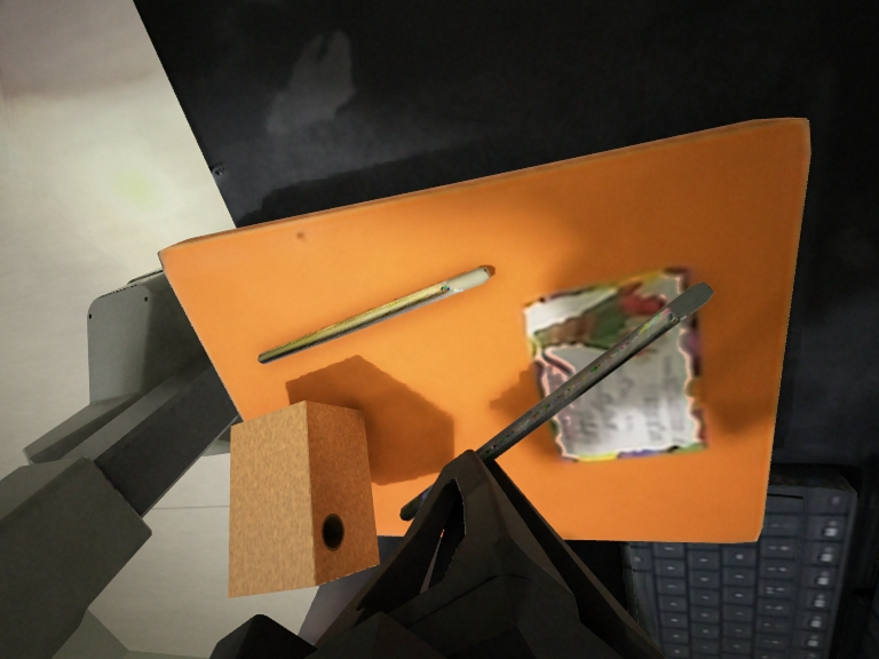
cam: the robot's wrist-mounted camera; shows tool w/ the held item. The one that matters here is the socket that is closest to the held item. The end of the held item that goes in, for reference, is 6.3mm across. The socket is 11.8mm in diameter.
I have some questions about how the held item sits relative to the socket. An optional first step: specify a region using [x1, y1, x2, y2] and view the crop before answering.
[300, 450, 460, 610]
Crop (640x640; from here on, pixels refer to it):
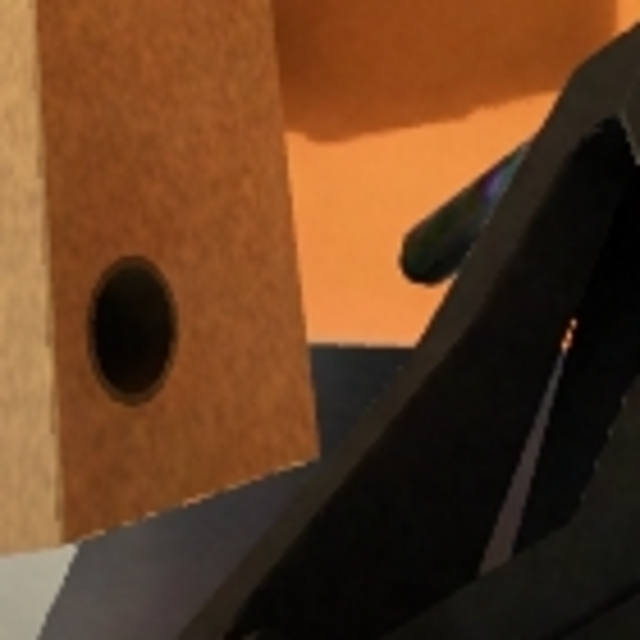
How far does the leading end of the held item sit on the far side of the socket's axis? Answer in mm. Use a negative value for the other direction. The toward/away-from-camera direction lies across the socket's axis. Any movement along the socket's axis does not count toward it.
5.0
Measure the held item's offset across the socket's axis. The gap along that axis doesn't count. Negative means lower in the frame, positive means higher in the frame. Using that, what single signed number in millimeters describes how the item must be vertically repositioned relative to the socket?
-0.7 mm
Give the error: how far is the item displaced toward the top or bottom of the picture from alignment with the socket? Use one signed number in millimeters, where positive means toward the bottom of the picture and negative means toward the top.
-0.7 mm
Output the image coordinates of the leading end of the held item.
(410, 268)
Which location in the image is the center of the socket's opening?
(133, 329)
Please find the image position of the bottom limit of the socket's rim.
(138, 395)
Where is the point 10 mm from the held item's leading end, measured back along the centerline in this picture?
(482, 214)
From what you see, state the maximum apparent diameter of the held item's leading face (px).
57
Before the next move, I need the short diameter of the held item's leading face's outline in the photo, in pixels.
32
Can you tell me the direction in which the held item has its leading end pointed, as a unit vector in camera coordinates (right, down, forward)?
[-0.72, 0.64, 0.27]
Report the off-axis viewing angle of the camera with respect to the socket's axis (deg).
49
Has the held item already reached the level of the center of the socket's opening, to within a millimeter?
No
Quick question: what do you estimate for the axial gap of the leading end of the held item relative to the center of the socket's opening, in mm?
30.5
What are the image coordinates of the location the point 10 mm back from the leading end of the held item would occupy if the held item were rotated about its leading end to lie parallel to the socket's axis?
(498, 251)
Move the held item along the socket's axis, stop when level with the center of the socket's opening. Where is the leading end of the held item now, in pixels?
(165, 315)
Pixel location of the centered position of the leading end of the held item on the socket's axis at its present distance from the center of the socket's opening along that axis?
(383, 281)
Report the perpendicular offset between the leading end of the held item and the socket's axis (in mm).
5.0
